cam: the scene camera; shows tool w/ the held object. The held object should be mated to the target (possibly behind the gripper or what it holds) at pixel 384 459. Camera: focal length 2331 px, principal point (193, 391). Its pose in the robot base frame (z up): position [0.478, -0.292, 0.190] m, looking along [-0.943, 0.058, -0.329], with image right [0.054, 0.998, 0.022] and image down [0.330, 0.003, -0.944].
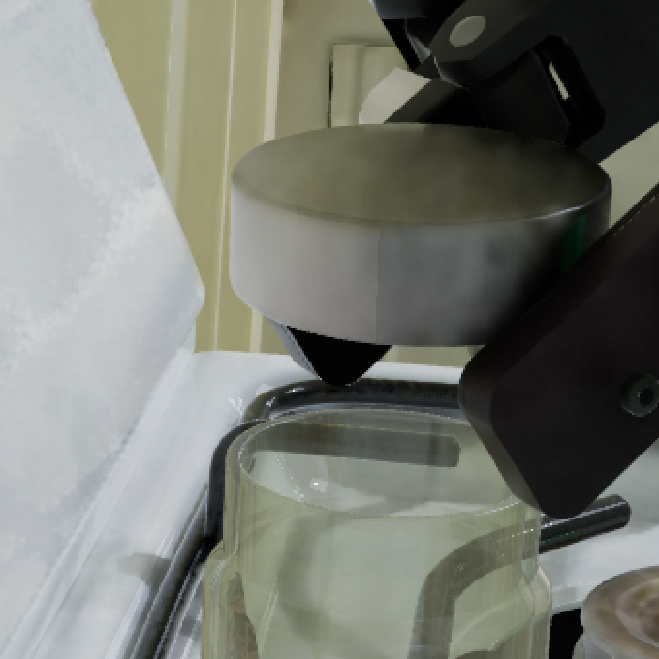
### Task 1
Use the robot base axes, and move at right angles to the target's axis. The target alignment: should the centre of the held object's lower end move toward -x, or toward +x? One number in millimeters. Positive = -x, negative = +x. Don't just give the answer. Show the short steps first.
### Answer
Move to the right ≈ -2.6 mm, along [0.15, 0.99, 0.00]
Move away from the viewer ≈ -1.8 mm, along [-0.99, 0.15, 0.00]
x: -2.6 × 0.15 + -1.8 × -0.99 = 1.4 mm
=> -1.4

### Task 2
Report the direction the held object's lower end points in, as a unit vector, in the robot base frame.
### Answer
[-0.04, 0.02, -1.00]

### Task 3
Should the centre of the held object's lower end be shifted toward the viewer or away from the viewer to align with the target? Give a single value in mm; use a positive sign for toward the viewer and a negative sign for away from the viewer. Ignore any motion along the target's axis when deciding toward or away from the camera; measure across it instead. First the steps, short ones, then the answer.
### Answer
Lower end at (415, 285), target at (384, 459)
Gap along the axis ≈ 21.3 mm
Pushed straight on, it lands at (406, 455)
Its miss has a component of 5.2 px away from the viewer
Scale that way ≈ 2.94 px/mm
Offset = 5.2 / 2.94 = 1.8 mm
=> 1.8

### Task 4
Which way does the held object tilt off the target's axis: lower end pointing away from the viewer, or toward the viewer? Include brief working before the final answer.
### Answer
Lower end at (415, 285)
10 mm back along its center line: (419, 203)
If it were straight, that would be at (420, 202)
The difference has a component of 0.8 px toward the viewer
At about 2.16 px/mm, that's 0.8 / 2.16 = 0.4 mm
Its back end leans asin(0.4 / 10) = 2° that way, so its lower end points away from the viewer
=> away

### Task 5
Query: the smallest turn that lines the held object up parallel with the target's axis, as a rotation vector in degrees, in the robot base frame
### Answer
[-1, -2, 0]

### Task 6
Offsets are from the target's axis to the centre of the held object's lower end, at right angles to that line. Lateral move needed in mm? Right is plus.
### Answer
-2.6 mm

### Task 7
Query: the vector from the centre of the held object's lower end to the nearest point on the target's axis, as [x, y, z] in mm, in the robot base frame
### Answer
[1.4, -2.8, 0.0]

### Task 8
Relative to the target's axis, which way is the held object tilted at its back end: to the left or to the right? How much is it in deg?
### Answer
left, 1 degree

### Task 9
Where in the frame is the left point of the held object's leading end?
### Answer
(230, 278)

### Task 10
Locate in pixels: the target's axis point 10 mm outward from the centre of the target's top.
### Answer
(388, 380)

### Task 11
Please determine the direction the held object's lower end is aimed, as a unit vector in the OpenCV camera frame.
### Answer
[0.00, 0.93, 0.36]
